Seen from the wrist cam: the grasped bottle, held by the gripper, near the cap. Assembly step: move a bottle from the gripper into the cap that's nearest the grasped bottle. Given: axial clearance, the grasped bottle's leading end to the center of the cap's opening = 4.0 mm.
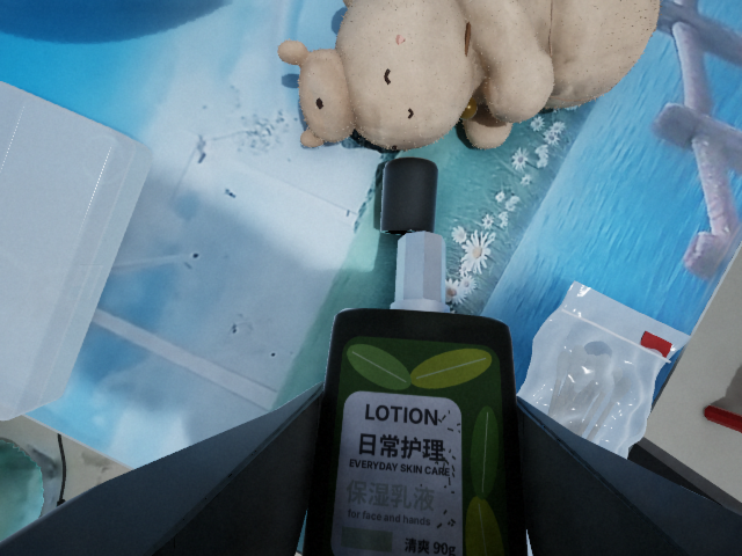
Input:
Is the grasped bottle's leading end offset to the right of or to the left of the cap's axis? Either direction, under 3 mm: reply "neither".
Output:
Right

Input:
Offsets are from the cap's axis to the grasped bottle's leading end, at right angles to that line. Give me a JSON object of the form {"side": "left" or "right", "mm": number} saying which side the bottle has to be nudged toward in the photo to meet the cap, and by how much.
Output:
{"side": "left", "mm": 5.6}

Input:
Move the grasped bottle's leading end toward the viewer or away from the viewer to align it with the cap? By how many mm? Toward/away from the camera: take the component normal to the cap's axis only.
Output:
Can't tell exactly from this view: somewhere between 4.0 mm away and 26.0 mm away. A closer look or another angle would help.

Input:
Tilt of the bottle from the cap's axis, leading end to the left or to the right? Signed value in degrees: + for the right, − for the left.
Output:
-1

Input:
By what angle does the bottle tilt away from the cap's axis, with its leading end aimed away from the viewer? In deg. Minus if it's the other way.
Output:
+22

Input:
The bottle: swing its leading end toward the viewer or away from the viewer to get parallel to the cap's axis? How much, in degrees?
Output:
Toward, 22°

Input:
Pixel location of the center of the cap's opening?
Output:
(407, 233)

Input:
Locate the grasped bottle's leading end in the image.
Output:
(421, 241)

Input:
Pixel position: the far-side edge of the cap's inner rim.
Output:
(407, 235)

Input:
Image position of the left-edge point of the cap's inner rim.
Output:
(384, 232)

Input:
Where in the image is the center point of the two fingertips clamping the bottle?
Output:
(416, 433)

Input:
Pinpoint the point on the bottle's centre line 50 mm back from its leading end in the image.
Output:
(416, 390)

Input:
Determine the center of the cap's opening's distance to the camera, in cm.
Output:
13.9 cm

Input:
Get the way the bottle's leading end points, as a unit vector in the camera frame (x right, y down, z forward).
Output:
[0.08, -0.94, 0.33]

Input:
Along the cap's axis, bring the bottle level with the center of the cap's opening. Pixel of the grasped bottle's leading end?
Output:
(422, 230)
